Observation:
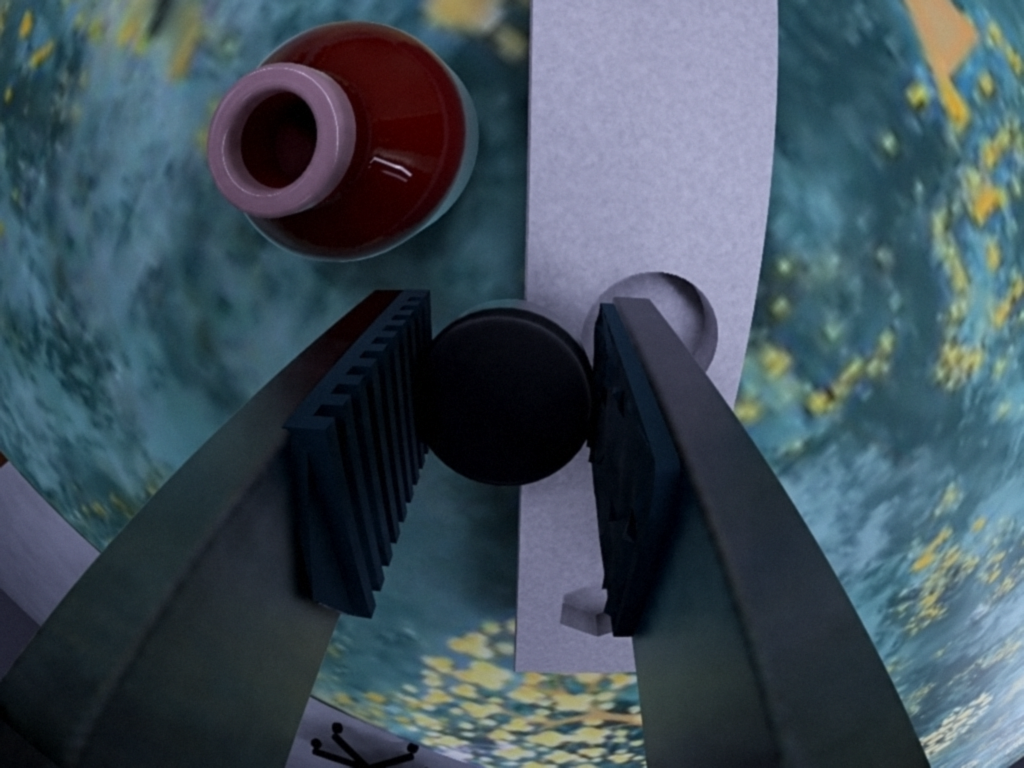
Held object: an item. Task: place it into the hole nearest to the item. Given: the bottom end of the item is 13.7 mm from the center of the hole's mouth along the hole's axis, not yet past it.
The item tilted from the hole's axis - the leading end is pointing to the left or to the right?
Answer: left
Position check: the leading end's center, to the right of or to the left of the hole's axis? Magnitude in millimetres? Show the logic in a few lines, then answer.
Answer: Leading end at [508, 380], hole at [651, 341]
Gap along the axis ≈ 13.7 mm
Pushed straight in, it lands at [513, 348]
Its miss has a component of 137.3 px to the left
Scale that way ≈ 5.41 px/mm
Offset = 137.3 / 5.41 = 25.4 mm
So: left, 25.4 mm
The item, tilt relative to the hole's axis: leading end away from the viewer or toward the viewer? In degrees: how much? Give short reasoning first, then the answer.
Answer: If it were straight, the item would be seen about 26° from end-on
It's seen about 13° from end-on
Its back end leans 26 - 13 = 13° toward the viewer, so its leading end points away from the viewer
So: away, 13°
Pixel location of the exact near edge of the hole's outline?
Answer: [639, 273]
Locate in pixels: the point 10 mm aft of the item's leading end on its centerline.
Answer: [505, 396]
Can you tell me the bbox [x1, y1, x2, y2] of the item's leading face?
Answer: [429, 299, 589, 455]
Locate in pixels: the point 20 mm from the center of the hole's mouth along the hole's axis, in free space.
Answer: [678, 389]
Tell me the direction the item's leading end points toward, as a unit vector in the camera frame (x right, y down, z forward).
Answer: [0.05, -0.23, 0.97]
